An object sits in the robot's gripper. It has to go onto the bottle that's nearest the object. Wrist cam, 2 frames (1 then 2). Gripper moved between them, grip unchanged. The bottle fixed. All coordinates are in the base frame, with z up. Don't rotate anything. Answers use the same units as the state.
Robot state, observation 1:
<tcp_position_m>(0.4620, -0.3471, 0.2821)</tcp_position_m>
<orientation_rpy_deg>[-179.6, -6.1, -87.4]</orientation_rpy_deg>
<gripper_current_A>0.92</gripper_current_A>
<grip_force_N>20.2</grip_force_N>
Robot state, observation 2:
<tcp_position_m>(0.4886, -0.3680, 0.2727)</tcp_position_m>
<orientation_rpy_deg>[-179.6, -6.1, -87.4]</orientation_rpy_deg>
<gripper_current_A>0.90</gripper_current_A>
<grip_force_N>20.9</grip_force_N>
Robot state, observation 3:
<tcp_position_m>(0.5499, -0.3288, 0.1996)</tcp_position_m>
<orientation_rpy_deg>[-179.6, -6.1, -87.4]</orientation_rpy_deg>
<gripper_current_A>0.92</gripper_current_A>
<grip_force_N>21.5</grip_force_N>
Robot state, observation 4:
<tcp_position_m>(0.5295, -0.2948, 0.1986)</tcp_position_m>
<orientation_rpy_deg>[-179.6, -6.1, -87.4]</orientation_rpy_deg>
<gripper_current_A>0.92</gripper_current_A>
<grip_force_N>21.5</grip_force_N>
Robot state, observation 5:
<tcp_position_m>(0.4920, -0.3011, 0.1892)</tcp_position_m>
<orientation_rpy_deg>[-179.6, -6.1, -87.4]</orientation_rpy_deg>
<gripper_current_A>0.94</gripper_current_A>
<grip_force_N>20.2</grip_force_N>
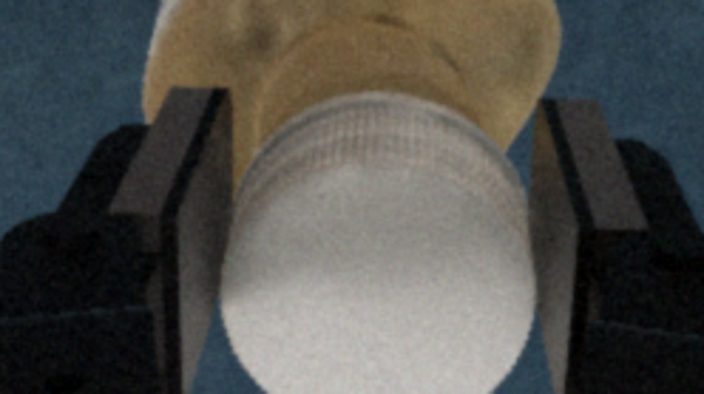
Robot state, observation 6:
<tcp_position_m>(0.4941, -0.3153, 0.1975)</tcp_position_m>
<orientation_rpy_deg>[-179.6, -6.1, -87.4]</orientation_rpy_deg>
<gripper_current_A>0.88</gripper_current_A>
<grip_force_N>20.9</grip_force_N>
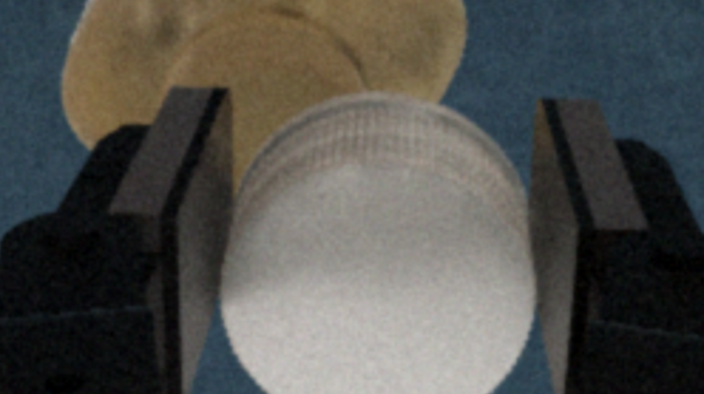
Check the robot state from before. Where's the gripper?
(0.4941, -0.3153, 0.1975)
